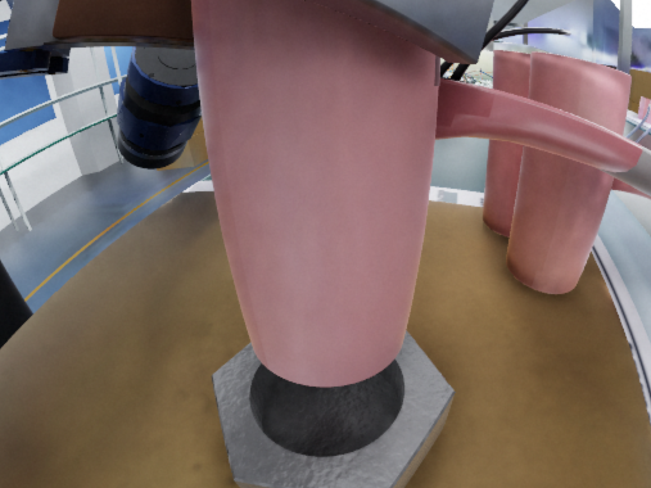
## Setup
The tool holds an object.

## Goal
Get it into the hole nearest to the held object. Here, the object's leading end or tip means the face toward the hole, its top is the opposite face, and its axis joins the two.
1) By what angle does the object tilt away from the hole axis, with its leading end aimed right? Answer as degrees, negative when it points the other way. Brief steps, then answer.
Leading end at (327, 330)
50 mm back along its center line: (319, 102)
If it were straight, that would be at (298, 105)
The difference has a component of 21.8 px right
At about 6.15 px/mm, that's 21.8 / 6.15 = 3.5 mm
Its top leans asin(3.5 / 50) = 4° that way, so its leading end points left
Answer: -4
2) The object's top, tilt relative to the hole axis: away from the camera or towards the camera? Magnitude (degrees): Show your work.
Leading end at (327, 330)
50 mm back along its center line: (319, 102)
If it were straight, that would be at (298, 105)
The difference has a component of 1.6 px away from the camera
At about 0.76 px/mm, that's 1.6 / 0.76 = 2.1 mm
Its top leans asin(2.1 / 50) = 2° that way, so its leading end points towards the camera
Answer: away, 2°
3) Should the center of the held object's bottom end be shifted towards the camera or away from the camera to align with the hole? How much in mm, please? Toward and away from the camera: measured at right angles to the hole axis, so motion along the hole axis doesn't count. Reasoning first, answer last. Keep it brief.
Leading end at (327, 330), hole at (325, 385)
Gap along the axis ≈ 10.4 mm
Pushed straight in, it lands at (331, 358)
Its miss has a component of 25.6 px away from the camera
Scale that way ≈ 3.12 px/mm
Offset = 25.6 / 3.12 = 8.2 mm
Answer: towards, 8.2 mm
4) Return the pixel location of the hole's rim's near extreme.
(335, 455)
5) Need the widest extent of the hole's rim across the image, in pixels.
156 px
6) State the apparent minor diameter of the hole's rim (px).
125 px
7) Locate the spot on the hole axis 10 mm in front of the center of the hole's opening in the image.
(321, 358)
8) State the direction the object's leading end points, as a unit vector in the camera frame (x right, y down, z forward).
[0.02, 0.78, 0.62]
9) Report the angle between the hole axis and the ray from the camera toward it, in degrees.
36°
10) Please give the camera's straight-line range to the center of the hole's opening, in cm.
8.4 cm
